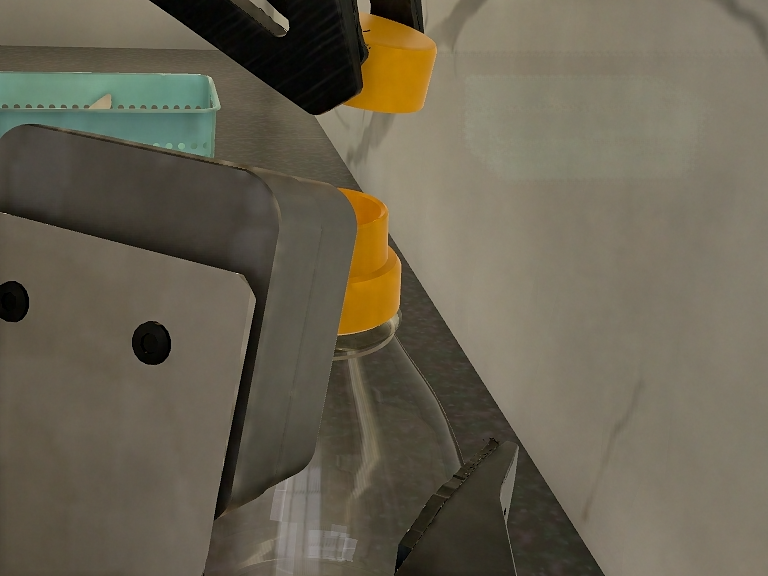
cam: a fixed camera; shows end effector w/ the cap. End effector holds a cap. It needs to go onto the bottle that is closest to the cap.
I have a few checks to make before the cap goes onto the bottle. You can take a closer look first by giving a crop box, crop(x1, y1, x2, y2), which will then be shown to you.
crop(250, 0, 580, 330)
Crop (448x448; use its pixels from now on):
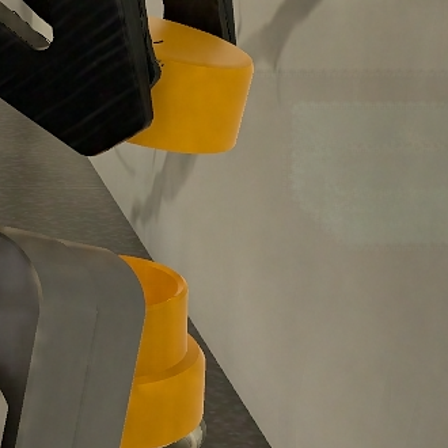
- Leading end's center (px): (140, 120)
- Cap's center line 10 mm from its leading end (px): (156, 54)
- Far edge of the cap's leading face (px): (141, 96)
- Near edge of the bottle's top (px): (99, 311)
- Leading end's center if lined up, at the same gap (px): (107, 143)
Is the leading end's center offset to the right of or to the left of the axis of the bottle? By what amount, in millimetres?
Right, 4.6 mm
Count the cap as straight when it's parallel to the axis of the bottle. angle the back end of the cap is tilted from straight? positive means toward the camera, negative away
+2°
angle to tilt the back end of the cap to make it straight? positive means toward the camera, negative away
-2°
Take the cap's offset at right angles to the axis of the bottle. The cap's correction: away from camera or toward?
Toward the camera.
